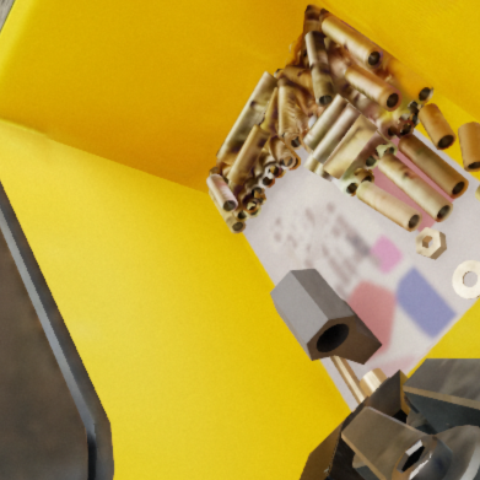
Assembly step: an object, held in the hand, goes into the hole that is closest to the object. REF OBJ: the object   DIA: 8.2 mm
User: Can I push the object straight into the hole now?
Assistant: Not yet. Swing the object's back end 5 degrees to the near side, pivoting on its leading end. Move the object 1.8 mm left and 8.0 mm to the near side. Then slide it straight in.

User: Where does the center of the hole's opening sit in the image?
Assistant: [332, 338]

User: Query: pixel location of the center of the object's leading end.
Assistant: [370, 377]

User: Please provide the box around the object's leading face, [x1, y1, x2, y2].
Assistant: [359, 367, 380, 386]

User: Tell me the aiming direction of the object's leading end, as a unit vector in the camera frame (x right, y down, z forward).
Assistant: [-0.57, -0.64, 0.52]

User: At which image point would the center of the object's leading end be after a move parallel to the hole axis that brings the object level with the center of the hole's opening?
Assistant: [345, 344]
